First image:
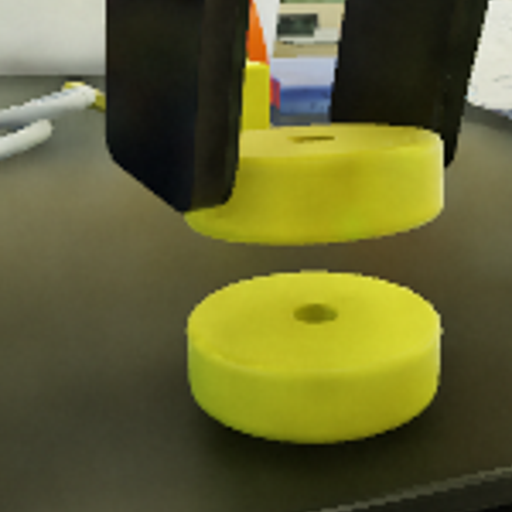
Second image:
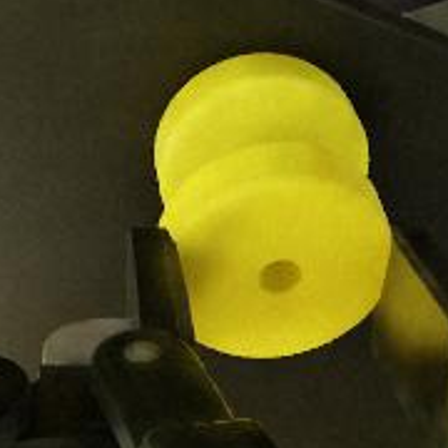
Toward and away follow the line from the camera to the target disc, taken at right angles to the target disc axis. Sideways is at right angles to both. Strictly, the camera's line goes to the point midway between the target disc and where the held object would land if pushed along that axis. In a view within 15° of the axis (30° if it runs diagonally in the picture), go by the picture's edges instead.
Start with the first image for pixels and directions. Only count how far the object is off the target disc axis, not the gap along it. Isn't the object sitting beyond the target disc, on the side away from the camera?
Yes

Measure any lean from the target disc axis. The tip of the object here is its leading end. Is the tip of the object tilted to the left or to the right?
The tip is tilted to the right.

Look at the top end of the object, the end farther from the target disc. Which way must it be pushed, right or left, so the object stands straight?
Right

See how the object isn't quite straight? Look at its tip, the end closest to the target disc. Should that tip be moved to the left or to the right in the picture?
Left

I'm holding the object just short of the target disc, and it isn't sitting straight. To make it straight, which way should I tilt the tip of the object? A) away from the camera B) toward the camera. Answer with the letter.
A

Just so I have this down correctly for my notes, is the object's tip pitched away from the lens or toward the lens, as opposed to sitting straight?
Toward
